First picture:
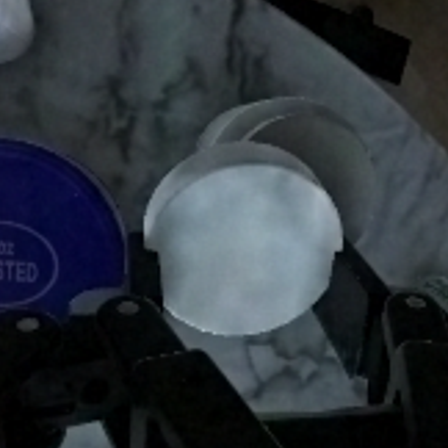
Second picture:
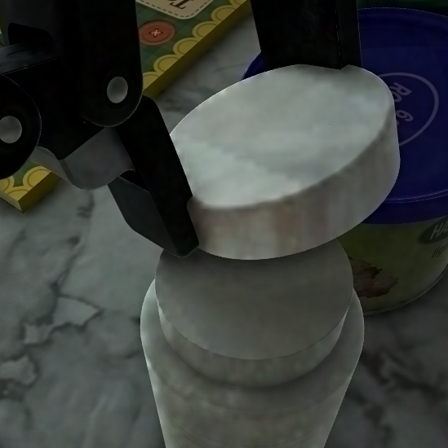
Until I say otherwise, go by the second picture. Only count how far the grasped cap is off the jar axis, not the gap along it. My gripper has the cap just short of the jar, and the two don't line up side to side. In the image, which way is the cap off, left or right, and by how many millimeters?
Right, 4.3 mm

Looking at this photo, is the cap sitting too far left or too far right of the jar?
It's sitting too far right.

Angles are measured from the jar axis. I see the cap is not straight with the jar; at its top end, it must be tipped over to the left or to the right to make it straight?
It must be tipped to the right.

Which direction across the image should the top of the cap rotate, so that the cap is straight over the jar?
Right

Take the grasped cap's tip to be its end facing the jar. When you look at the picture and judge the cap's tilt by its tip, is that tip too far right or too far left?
The tip is too far right.

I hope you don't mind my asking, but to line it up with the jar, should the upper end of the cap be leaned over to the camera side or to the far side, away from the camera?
Camera side

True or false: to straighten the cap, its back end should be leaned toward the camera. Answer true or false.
true

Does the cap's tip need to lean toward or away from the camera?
It needs to lean away from the camera.

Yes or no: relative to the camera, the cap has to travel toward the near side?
Yes

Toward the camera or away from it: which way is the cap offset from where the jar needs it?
Away

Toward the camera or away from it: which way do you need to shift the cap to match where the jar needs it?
Toward
